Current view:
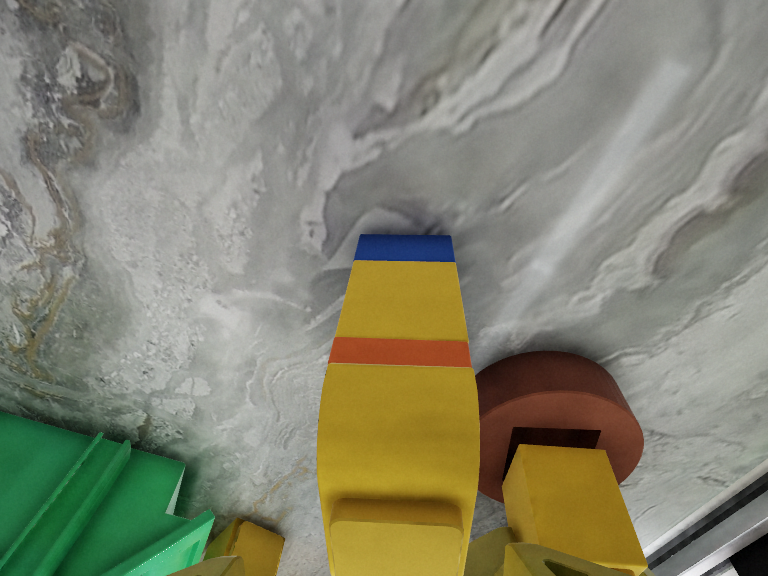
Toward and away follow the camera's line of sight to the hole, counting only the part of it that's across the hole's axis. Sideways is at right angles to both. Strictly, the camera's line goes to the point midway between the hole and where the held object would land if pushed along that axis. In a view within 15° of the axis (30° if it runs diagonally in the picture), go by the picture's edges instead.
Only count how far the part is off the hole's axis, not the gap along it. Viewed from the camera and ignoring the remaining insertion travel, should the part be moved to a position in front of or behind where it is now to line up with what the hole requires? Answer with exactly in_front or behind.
in_front
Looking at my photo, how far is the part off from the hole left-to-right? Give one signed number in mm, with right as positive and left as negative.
-0.8 mm
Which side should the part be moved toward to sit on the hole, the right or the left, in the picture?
right
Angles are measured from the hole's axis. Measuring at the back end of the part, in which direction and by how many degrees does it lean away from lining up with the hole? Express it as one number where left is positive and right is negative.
+2°
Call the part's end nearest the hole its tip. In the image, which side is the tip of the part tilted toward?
Right
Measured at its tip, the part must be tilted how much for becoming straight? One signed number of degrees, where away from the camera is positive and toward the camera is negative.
+7°
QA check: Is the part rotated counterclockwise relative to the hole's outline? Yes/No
No
